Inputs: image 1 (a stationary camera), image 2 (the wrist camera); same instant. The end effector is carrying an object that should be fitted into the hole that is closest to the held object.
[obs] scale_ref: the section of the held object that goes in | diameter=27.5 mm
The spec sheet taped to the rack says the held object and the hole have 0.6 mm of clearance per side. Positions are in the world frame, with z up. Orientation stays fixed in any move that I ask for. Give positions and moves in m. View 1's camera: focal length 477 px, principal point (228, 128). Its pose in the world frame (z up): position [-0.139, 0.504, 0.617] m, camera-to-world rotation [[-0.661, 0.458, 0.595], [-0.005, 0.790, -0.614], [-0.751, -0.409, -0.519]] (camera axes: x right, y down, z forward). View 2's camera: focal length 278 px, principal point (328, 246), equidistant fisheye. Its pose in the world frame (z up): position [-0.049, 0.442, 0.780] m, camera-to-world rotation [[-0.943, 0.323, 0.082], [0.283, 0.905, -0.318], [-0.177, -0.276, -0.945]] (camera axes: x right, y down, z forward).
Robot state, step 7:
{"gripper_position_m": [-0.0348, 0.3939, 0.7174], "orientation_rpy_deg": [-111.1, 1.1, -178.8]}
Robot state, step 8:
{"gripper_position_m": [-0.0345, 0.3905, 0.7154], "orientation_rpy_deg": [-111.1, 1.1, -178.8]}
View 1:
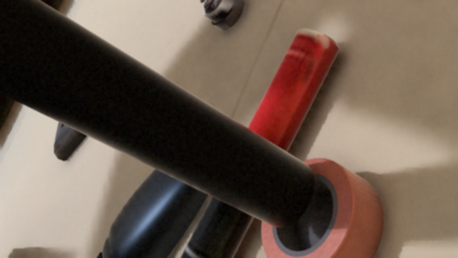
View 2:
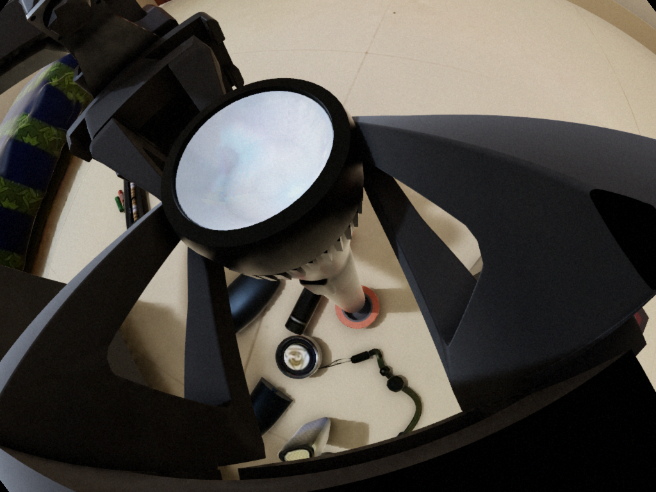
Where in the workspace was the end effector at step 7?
[-0.0348, 0.3939, 0.7174]
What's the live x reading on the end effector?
-0.0345
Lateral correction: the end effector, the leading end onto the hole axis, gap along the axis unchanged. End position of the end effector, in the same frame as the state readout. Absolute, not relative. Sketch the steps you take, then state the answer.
Now at [-0.0345, 0.3905, 0.7154]
Move by [-0.0026, 0.0080, 0.0000]
x: -0.0345 - 0.0026 = -0.0371
y: 0.3905 + 0.0080 = 0.3985
z: 0.7154 + 0.0000 = 0.7154
Answer: [-0.0371, 0.3985, 0.7154]
